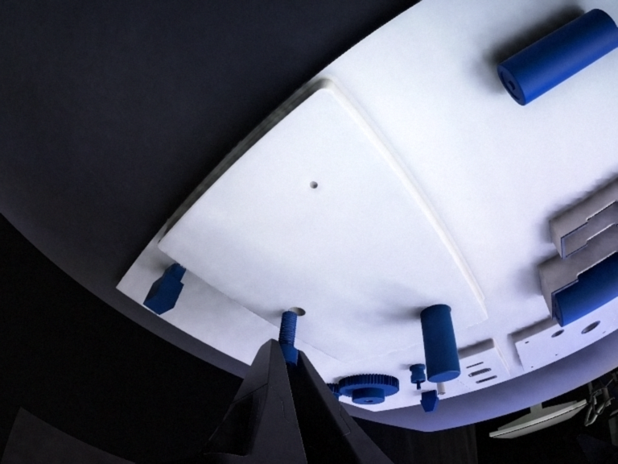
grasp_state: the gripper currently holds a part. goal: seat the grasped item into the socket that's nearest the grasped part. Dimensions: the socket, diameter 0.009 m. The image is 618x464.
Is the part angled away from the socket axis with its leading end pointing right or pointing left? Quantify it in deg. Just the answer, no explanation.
2° left
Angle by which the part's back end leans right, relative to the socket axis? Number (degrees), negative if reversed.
2
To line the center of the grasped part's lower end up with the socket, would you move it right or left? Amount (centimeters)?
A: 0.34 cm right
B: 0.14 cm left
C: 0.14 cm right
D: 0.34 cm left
A
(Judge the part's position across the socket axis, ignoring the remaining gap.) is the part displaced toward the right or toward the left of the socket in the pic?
toward the left
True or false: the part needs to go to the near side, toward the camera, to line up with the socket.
True
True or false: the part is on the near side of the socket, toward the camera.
False
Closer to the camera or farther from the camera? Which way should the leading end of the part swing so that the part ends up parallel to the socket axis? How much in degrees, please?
1° closer
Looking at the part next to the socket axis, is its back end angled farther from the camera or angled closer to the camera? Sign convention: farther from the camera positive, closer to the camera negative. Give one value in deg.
-1
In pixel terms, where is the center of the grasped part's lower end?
[289, 314]
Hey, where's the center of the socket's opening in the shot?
[296, 311]
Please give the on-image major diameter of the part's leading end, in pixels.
15
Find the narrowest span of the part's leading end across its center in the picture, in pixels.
8
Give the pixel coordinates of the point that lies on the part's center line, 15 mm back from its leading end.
[286, 339]
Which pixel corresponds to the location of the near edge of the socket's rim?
[297, 307]
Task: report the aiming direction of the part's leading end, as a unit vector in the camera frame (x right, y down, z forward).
[0.07, -0.67, 0.74]
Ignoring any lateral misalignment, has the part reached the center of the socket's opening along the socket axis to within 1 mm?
yes
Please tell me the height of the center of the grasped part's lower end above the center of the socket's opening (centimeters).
0.07
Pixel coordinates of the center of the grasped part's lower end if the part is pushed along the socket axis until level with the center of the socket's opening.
[290, 313]
